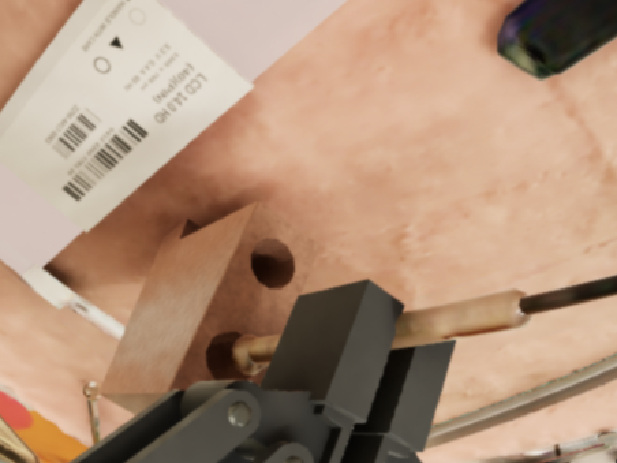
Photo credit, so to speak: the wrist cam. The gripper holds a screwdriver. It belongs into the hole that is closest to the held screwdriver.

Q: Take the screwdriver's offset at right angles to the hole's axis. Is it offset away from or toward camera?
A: Away
